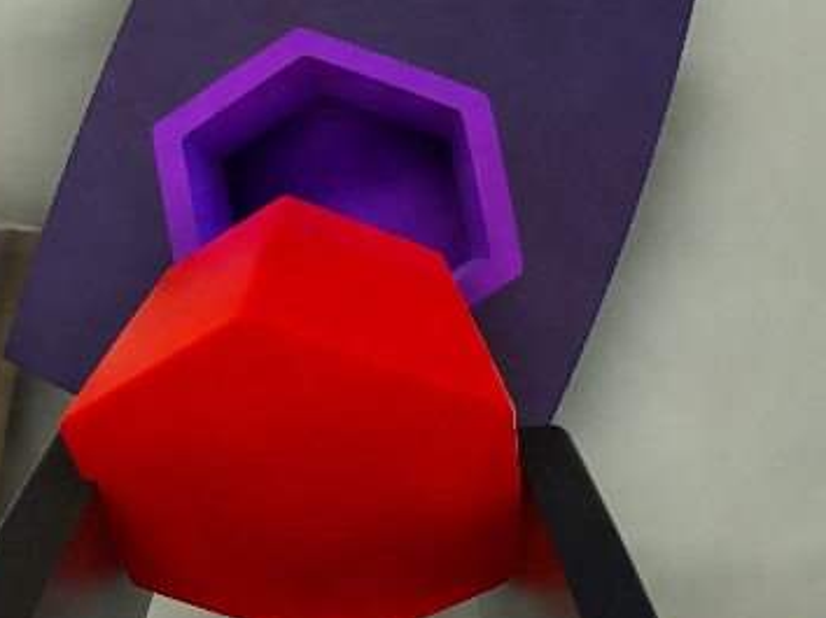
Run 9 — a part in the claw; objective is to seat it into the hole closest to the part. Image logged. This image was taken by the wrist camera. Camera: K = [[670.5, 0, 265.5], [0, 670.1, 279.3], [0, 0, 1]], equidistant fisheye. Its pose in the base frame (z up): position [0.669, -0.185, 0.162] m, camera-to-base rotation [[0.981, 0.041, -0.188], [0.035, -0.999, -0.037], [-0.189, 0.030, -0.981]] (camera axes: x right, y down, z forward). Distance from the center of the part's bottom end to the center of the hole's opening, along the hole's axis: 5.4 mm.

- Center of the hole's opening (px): (332, 194)
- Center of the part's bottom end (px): (317, 322)
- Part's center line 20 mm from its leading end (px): (312, 397)
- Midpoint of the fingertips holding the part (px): (317, 509)
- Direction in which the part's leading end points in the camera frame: [0.10, -0.33, 0.94]
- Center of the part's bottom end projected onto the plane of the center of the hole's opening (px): (322, 319)
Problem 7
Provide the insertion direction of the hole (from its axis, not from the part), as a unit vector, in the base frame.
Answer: [0.00, 0.00, -1.00]
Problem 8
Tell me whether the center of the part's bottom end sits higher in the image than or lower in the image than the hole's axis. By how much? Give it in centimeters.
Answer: 1.75 cm lower
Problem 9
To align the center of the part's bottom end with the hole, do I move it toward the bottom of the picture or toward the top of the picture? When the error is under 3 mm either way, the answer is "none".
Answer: Up
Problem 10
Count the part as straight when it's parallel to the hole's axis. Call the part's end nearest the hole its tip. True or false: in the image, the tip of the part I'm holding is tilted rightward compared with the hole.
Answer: False
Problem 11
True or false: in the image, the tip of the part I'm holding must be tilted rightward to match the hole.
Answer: True
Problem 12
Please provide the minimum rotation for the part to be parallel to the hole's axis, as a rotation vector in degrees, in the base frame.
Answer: [-18, -5, 0]
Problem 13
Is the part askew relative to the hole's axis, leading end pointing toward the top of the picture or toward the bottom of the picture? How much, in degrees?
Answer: 18° up
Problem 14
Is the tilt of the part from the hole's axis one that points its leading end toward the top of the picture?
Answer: Yes
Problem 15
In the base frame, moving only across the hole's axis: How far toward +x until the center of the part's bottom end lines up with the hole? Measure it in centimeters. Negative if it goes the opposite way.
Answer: 0.08
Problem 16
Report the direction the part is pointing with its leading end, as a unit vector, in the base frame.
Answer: [-0.09, 0.30, -0.95]
